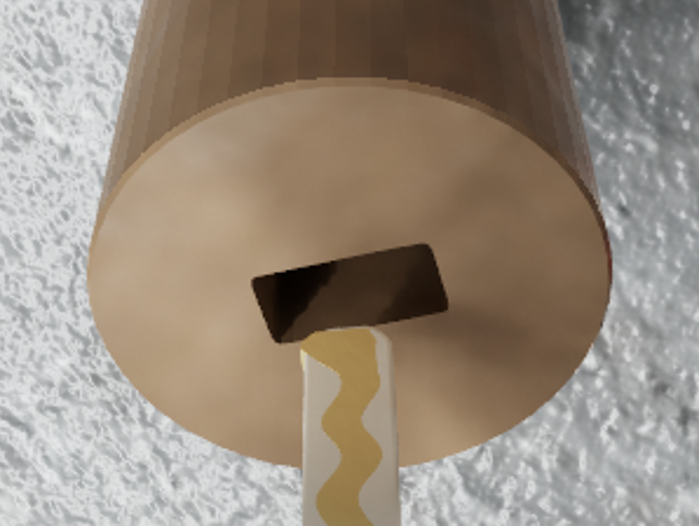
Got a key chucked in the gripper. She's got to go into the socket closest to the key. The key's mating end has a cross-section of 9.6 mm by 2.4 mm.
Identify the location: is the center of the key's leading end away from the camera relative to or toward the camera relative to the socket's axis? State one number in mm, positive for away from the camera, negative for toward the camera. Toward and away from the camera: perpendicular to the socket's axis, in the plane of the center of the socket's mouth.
0.0
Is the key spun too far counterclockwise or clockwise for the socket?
Clockwise
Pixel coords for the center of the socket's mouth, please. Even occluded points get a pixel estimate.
(350, 294)
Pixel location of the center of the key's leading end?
(345, 335)
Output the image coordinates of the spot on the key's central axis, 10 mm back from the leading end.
(347, 437)
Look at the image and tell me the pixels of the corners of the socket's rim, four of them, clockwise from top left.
(247, 277), (429, 240), (451, 311), (274, 346)
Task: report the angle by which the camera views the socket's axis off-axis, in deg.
44.6
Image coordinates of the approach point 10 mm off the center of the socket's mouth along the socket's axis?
(350, 390)
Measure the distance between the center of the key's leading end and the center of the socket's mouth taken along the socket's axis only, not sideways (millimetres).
4.5
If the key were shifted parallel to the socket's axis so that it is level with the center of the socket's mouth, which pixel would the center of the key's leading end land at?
(345, 294)
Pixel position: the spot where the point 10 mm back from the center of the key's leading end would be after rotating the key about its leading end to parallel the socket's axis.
(345, 438)
